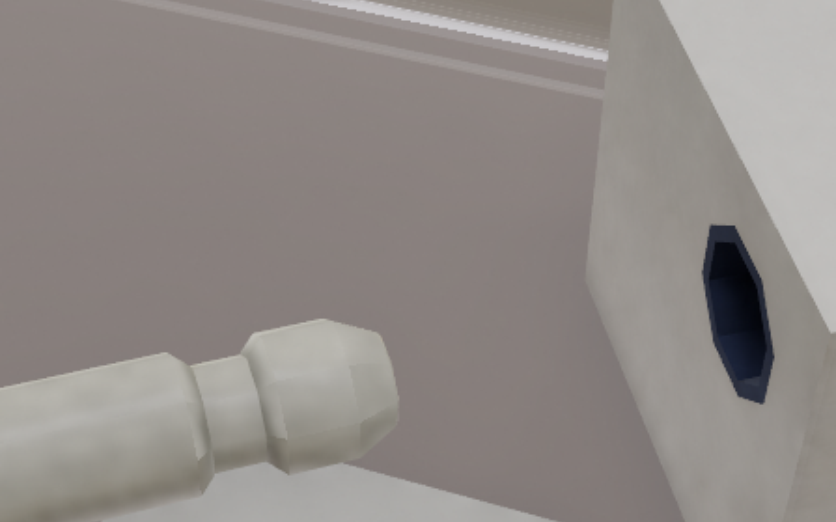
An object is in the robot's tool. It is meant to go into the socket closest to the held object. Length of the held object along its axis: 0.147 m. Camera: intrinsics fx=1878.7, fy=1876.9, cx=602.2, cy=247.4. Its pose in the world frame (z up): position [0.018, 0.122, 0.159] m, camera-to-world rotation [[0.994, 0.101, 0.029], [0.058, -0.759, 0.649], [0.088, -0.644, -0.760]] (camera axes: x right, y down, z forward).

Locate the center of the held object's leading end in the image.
[385, 377]

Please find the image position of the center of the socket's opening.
[736, 313]

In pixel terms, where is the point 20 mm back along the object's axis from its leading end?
[156, 429]

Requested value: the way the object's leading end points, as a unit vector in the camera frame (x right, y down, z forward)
[0.93, -0.20, 0.31]

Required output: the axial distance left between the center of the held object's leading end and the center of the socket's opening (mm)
34.7

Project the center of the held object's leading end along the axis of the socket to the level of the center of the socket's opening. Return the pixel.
[754, 303]

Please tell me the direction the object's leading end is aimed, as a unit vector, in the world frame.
[0.91, 0.41, -0.03]

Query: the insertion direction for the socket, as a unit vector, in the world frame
[0.93, 0.36, 0.00]

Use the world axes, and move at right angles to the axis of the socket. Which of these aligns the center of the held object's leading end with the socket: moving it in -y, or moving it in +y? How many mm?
2.6 mm +y

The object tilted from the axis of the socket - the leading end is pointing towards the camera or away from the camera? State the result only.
away

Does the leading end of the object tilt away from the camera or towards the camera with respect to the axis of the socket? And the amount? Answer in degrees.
3 degrees away

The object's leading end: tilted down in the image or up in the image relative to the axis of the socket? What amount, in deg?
2 degrees up

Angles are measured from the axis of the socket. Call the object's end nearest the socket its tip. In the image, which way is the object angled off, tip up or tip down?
Tip up

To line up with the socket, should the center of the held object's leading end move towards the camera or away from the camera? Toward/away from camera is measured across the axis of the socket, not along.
away

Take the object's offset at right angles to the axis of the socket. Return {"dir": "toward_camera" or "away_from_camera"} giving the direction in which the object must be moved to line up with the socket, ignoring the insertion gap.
{"dir": "away_from_camera"}

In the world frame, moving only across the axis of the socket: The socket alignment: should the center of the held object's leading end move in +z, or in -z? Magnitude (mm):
4.9 mm -z
